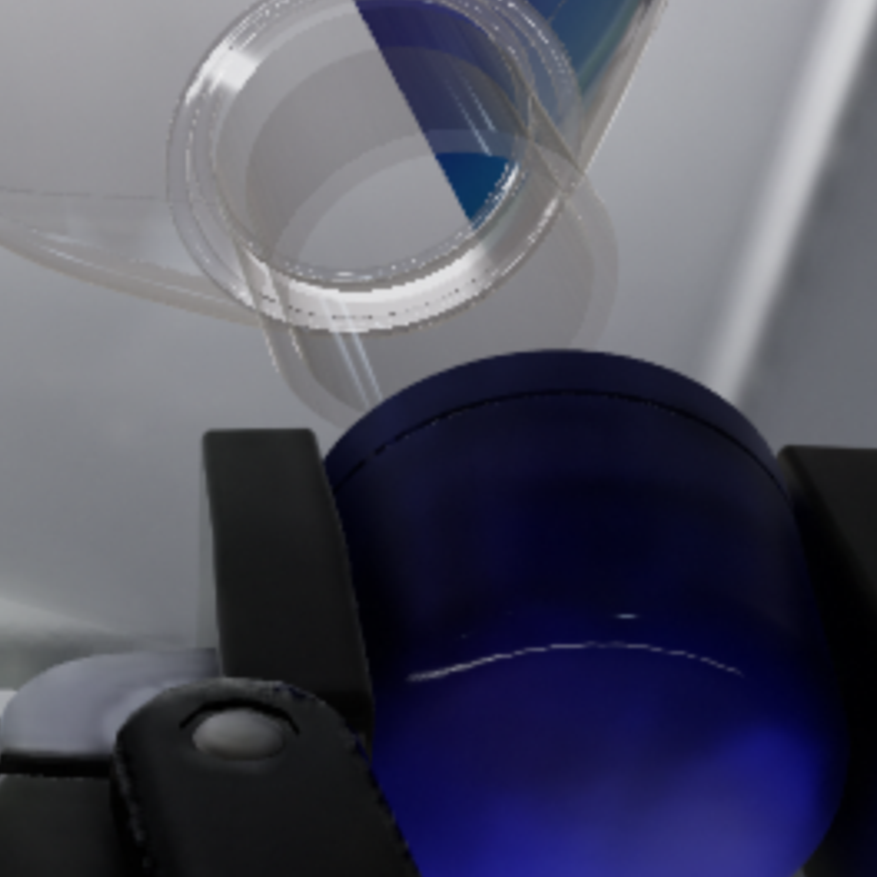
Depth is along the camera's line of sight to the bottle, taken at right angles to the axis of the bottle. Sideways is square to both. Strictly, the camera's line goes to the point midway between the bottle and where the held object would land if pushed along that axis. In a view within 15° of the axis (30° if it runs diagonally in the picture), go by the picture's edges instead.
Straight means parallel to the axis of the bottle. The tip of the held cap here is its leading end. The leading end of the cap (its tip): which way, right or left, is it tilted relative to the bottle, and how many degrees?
Right, 11°
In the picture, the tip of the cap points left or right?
right
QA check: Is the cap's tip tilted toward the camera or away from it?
The tip is tilted 3° toward the camera.
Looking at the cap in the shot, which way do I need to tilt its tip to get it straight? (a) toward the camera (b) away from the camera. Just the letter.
b
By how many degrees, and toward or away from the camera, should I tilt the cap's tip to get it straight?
3 degrees, away from the camera.
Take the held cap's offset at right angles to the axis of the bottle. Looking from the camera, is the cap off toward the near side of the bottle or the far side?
Far side
